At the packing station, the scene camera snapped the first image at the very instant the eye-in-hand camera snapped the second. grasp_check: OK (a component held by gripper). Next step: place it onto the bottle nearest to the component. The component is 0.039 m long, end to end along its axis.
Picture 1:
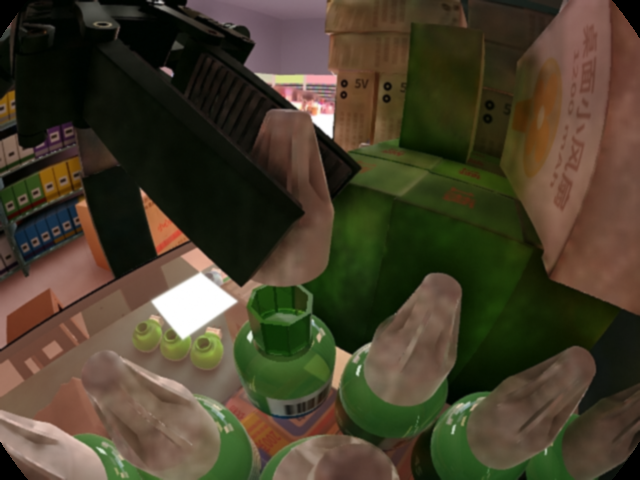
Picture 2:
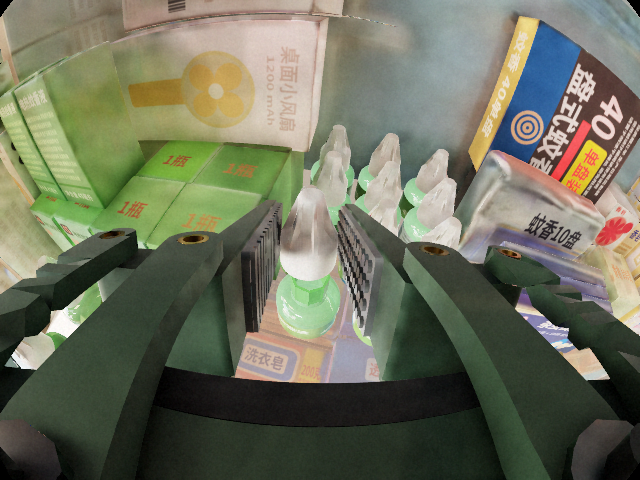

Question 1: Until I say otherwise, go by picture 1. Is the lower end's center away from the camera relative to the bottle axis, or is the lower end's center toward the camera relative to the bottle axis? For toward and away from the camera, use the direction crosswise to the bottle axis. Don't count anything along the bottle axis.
away
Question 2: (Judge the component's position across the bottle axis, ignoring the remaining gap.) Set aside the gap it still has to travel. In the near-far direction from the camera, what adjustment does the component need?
Move it nearer the camera.
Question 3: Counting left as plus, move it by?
1.2 mm
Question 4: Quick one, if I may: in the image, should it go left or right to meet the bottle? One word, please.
left
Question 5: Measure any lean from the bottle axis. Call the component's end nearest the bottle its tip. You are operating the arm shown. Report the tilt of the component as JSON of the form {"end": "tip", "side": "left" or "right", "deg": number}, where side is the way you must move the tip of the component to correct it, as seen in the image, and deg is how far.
{"end": "tip", "side": "right", "deg": 3}
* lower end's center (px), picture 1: (280, 255)
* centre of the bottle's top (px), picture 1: (279, 300)
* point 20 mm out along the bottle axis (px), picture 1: (276, 247)
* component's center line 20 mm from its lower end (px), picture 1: (283, 188)
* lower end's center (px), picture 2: (308, 257)
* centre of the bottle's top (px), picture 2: (310, 275)
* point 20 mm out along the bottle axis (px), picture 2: (312, 253)
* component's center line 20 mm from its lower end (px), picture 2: (309, 229)
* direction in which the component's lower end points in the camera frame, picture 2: [-0.07, 0.66, 0.74]
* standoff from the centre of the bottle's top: 16.5 mm
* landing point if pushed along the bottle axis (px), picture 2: (306, 274)
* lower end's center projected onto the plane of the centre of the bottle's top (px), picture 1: (283, 297)
